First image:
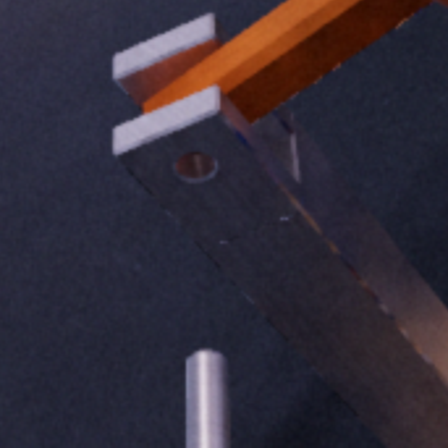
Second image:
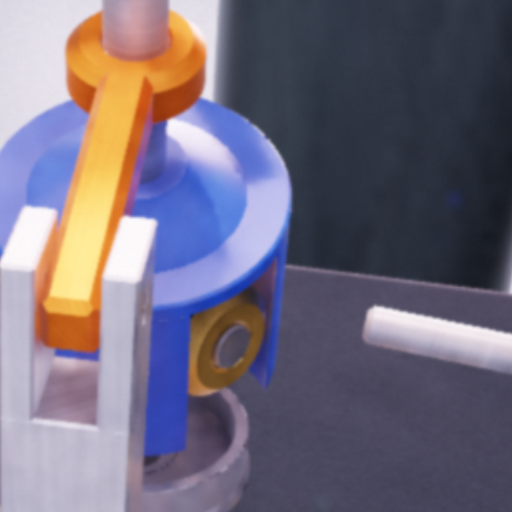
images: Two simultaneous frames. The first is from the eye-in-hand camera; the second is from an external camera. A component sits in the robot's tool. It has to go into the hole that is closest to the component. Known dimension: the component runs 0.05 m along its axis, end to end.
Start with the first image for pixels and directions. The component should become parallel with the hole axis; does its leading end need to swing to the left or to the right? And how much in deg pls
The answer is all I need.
Left, 2°

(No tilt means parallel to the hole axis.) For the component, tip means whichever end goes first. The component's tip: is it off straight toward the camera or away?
Toward, by 5°.

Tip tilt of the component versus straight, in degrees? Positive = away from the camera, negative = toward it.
-5°

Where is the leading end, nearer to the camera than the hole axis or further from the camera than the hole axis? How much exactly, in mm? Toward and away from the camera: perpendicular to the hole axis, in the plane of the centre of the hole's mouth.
Nearer, 0.6 mm

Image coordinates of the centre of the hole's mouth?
(195, 166)

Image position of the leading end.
(206, 356)

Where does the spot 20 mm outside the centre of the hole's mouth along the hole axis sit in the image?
(200, 270)

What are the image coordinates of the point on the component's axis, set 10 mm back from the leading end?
(208, 424)

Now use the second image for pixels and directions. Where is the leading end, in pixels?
(365, 323)

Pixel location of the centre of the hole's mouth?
(145, 302)

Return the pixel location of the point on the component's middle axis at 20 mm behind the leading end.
(492, 350)

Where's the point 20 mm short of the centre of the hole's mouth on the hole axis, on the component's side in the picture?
(269, 316)

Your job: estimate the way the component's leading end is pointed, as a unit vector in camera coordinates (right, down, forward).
[-0.96, -0.22, 0.18]

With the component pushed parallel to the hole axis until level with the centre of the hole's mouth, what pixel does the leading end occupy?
(145, 298)

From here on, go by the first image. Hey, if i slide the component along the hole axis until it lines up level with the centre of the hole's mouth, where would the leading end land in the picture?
(197, 164)
